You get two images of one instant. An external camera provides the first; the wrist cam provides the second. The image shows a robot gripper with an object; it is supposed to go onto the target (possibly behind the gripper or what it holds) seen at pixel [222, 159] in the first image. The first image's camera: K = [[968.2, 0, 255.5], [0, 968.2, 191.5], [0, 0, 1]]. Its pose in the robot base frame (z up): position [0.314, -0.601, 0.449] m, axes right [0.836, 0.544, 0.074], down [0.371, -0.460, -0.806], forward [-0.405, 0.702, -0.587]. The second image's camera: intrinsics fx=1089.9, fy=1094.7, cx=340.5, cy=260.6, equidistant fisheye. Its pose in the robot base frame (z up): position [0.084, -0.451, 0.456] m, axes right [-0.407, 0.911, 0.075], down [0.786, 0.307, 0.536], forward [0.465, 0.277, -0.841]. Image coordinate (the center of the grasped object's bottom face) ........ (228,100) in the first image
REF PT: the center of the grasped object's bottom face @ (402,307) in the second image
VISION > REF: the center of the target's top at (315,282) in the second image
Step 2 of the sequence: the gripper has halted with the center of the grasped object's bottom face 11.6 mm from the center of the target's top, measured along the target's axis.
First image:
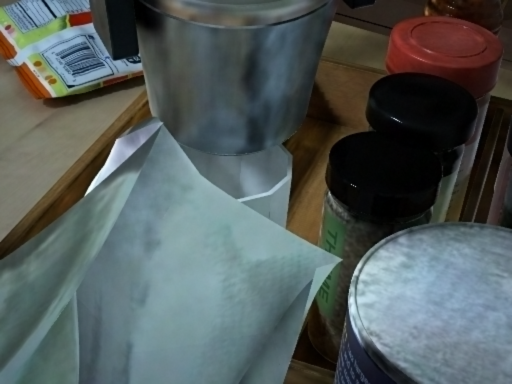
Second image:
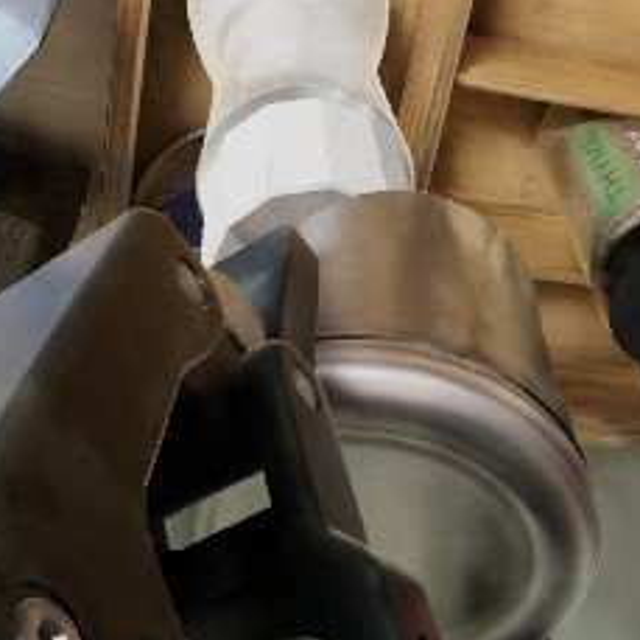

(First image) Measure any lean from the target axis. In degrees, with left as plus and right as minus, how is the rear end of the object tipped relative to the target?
+2°
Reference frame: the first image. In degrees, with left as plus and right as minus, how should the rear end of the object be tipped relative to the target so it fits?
-2°
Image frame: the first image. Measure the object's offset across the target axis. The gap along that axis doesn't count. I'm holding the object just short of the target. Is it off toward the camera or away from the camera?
It's off away from the camera.
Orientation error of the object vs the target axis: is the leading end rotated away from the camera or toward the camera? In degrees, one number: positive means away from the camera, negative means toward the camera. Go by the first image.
11
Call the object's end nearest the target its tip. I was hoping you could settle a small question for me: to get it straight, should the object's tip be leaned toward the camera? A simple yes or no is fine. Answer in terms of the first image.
Yes
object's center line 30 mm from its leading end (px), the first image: (231,21)
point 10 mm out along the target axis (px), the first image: (224,131)
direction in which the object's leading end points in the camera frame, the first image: [-0.04, 0.68, 0.73]
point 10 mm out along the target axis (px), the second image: (318,313)
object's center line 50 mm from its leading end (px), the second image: (374,505)
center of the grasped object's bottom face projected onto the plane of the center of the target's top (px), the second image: (394,271)
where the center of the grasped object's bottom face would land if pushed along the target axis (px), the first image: (226,132)
